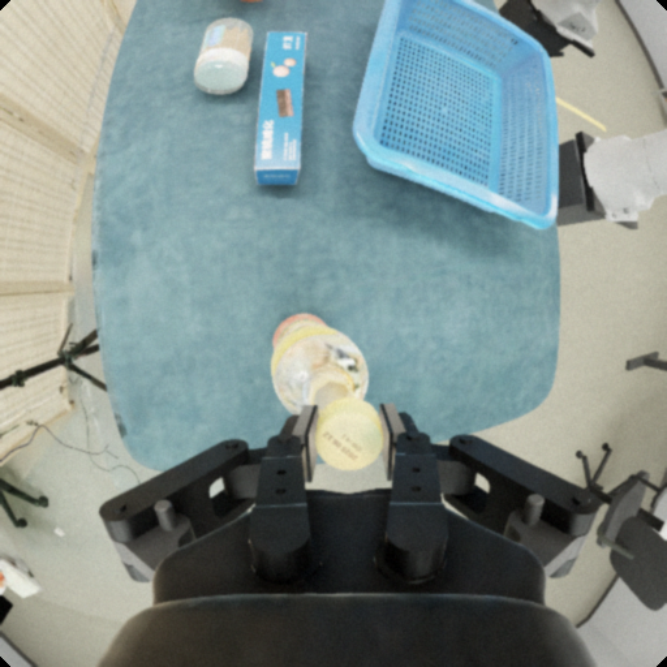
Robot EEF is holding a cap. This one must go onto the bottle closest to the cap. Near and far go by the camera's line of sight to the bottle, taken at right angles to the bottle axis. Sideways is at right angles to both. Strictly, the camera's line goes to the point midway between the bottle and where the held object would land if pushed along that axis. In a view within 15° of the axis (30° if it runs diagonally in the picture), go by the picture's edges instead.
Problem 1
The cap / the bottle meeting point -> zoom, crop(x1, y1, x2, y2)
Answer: crop(270, 360, 410, 500)
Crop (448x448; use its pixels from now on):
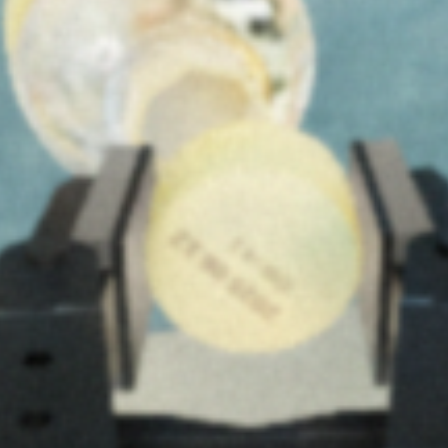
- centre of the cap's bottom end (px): (253, 215)
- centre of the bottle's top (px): (202, 131)
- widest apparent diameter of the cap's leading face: 204 px
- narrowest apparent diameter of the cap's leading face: 181 px
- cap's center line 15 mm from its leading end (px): (253, 260)
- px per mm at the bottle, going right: 5.8
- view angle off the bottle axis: 22°
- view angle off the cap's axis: 25°
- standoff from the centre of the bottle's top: 25.0 mm
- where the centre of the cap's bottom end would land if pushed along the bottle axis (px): (221, 157)
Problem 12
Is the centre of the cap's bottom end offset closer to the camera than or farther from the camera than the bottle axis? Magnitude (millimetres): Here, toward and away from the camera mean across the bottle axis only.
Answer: farther, 5.9 mm
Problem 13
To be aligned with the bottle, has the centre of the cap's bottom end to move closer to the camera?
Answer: yes
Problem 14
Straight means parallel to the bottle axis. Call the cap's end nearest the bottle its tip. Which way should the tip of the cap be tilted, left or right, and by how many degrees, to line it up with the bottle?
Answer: Left, 12 degrees
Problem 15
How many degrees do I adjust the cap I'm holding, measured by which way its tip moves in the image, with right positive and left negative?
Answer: -12°
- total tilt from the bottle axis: 12°
